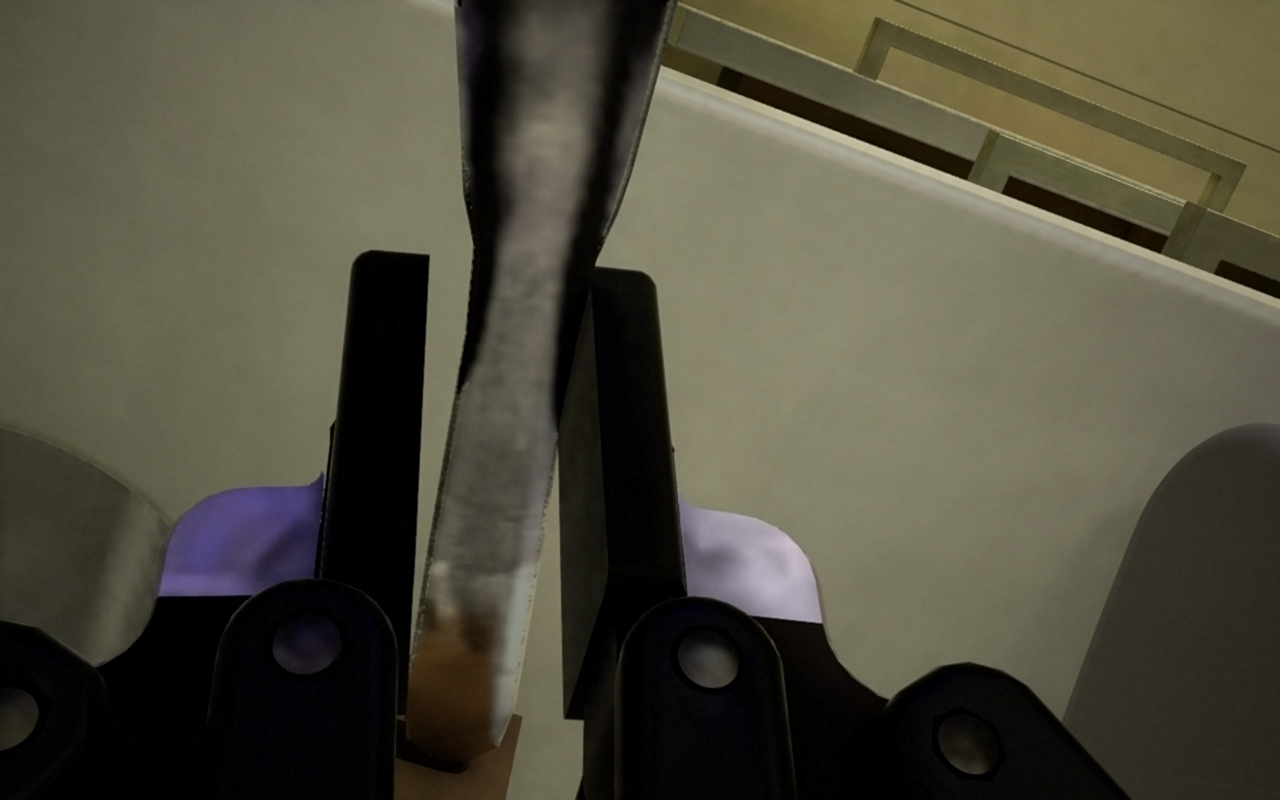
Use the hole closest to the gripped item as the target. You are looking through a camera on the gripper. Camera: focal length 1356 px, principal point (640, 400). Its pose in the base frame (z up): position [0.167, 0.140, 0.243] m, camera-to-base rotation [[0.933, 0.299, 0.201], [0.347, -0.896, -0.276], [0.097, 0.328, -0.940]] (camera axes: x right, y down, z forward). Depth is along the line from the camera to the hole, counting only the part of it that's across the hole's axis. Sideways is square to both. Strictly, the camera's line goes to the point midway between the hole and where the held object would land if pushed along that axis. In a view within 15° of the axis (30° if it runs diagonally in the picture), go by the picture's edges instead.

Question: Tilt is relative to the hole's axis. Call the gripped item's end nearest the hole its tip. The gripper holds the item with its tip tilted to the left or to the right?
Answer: The tip is tilted to the right.
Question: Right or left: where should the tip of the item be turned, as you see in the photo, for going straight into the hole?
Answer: left
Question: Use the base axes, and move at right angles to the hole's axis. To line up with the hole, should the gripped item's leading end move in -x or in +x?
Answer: -x
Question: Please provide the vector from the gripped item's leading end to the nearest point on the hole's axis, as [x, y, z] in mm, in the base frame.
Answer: [-5.3, 0.2, -0.4]
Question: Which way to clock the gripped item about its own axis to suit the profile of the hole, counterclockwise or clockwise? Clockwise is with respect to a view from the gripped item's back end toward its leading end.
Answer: Clockwise
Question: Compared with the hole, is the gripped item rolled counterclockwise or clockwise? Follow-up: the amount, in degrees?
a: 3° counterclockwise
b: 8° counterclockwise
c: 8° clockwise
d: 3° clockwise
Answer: b
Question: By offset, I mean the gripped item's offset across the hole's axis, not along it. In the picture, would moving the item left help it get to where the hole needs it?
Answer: Yes
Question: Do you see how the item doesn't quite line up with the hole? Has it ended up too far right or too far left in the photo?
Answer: It's ended up too far right.
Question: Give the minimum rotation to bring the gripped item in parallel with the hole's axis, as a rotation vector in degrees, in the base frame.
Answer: [-4, 5, -9]
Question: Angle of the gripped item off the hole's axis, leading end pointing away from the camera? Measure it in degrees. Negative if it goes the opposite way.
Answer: 7
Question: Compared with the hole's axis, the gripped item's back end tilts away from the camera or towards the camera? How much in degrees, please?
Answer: 7° towards
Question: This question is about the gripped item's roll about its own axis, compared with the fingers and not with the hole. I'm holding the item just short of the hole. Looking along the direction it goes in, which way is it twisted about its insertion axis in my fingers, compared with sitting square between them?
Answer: Clockwise
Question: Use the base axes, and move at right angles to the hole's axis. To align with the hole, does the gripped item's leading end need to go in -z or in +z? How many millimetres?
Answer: 0.4 mm -z
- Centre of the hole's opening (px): (416, 744)
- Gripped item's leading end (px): (450, 752)
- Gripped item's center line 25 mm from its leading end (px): (462, 678)
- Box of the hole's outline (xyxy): [360, 715, 471, 773]
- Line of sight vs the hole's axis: 29°
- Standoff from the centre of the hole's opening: 1.1 mm
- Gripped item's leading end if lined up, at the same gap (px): (417, 740)
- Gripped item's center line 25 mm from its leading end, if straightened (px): (495, 674)
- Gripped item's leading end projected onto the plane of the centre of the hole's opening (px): (449, 755)
